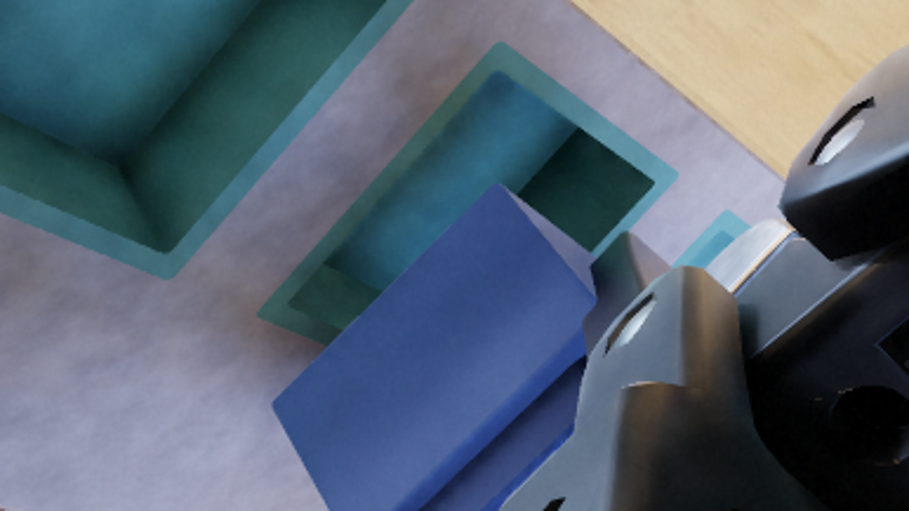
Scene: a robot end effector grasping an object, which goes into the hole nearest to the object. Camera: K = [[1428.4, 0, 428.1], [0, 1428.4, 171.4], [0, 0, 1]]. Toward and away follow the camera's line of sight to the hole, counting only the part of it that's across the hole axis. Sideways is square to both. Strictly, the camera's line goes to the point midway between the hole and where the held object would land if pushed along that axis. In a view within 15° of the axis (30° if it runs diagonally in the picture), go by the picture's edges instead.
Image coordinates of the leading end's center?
x=464, y=342
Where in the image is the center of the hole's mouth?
x=481, y=240
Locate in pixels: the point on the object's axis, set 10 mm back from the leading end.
x=512, y=410
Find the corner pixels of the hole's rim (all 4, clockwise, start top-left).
x=496, y=67, x=656, y=182, x=468, y=383, x=284, y=305
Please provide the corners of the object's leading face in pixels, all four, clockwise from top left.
x=266, y=403, x=494, y=177, x=638, y=289, x=439, y=479
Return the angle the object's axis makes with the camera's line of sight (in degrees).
55
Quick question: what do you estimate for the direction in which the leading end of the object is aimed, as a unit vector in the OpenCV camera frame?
[-0.46, -0.59, 0.66]
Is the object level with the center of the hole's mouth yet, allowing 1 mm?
No
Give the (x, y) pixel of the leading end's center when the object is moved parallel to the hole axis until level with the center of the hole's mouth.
x=419, y=281
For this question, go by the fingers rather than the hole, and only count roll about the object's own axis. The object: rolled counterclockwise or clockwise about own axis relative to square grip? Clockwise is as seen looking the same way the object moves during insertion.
Clockwise
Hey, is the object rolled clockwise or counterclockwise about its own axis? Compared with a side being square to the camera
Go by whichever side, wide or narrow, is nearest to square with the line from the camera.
Counterclockwise
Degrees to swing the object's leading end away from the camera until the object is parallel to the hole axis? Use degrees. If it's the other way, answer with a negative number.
1
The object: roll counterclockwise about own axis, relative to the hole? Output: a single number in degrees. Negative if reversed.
-4
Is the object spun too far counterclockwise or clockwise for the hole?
Clockwise
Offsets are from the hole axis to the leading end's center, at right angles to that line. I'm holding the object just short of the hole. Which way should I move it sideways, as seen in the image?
Right.
